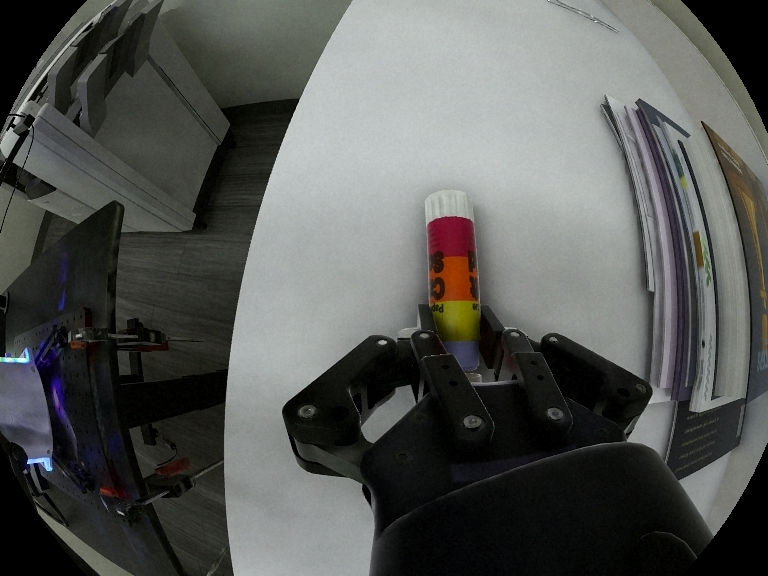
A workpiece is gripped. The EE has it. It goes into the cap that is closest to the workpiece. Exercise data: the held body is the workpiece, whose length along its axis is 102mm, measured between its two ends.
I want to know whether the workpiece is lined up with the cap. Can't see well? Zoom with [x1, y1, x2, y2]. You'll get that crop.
[350, 200, 600, 450]
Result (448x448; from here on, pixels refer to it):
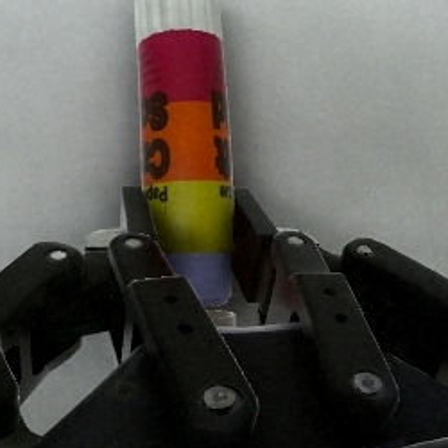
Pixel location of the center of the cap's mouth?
(188, 314)
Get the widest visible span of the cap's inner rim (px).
87 px
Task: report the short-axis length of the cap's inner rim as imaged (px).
10 px
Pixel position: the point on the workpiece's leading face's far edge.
(188, 300)
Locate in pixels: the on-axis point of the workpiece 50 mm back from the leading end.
(185, 146)
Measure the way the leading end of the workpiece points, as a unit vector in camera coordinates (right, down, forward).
[-0.01, 0.98, -0.19]
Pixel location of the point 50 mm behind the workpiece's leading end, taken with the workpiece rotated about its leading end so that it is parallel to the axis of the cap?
(185, 146)
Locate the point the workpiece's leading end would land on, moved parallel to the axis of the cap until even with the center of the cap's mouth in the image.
(188, 314)
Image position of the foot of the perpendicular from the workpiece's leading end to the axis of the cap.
(189, 304)
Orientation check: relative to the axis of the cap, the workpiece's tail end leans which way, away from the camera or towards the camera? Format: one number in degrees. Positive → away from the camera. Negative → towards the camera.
0
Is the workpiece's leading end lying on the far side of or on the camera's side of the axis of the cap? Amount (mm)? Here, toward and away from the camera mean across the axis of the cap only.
Hard to tell from this view: somewhere between 13.0 mm to the camera's side and 8.0 mm to the far side. I'd look again from closer, or from another side.
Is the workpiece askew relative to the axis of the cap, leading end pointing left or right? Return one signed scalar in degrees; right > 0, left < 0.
0
